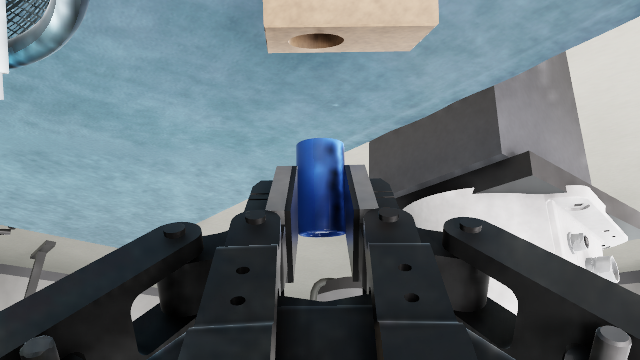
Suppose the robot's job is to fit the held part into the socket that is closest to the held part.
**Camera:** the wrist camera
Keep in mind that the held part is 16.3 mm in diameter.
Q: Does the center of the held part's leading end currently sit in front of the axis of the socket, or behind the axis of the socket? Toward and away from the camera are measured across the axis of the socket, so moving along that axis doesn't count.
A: Behind
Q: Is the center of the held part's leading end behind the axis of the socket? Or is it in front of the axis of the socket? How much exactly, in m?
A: 0.0107 m behind
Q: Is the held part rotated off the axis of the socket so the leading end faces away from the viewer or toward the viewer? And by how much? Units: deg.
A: 15 deg away
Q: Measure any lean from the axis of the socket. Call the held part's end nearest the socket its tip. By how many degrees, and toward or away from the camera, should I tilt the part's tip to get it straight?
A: 15 degrees, toward the camera.
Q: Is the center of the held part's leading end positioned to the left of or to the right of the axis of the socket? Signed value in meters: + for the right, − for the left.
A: 0.0001
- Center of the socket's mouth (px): (316, 41)
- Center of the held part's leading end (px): (319, 145)
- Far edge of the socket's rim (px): (316, 48)
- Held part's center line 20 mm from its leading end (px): (321, 203)
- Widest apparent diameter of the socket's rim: 56 px
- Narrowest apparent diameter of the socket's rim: 15 px
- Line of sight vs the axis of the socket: 75 deg
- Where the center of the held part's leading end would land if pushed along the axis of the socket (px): (316, 50)
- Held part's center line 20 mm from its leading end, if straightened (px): (321, 204)
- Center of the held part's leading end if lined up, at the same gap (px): (319, 143)
